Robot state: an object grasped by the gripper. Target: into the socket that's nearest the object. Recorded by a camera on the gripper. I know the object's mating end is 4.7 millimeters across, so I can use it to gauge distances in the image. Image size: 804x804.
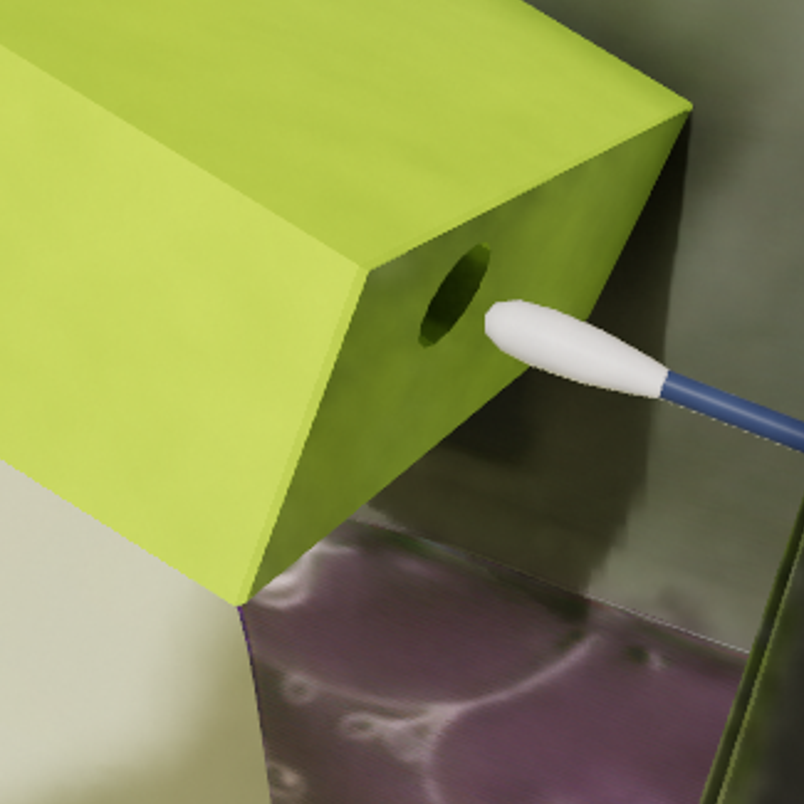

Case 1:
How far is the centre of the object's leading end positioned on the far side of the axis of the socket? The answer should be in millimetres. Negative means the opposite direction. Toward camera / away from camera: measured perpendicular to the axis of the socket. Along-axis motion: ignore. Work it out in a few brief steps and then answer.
Leading end at (484,315), socket at (455,295)
Gap along the axis ≈ 4.3 mm
Pushed straight in, it lands at (437,286)
Its miss has a component of 19.9 px towards the camera
Scale that way ≈ 3.63 px/mm
Offset = 19.9 / 3.63 = 5.5 mm
Answer: -5.5
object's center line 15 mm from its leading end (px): (664,384)
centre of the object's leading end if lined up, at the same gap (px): (499,322)
